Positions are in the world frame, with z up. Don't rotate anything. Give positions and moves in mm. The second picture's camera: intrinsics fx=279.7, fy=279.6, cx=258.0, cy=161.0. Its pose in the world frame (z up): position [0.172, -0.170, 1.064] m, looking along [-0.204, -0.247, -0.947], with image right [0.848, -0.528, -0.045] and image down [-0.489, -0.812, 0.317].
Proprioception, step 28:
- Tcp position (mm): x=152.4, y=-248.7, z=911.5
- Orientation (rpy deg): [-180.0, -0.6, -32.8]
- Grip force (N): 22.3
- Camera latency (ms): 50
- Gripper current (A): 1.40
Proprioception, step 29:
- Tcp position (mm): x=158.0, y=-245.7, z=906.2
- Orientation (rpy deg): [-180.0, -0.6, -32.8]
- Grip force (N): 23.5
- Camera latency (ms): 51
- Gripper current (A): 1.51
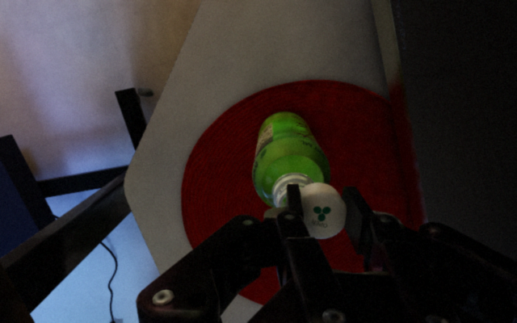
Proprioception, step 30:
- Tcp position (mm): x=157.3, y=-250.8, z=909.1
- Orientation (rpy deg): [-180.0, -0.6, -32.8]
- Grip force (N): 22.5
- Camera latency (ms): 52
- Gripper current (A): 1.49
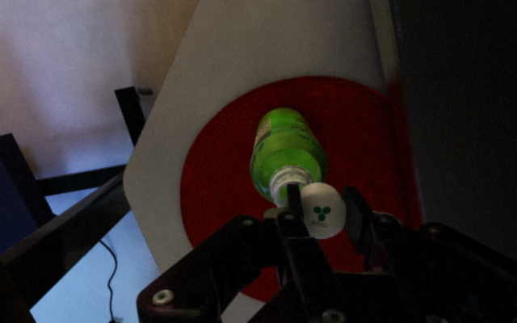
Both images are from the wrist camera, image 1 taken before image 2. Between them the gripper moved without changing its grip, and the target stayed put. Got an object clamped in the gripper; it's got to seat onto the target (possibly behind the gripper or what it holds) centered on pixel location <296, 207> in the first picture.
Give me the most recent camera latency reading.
52 ms
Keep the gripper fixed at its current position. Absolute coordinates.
x=157.3, y=-250.8, z=909.1
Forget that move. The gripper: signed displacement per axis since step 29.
x=-0.7, y=-5.1, z=2.9
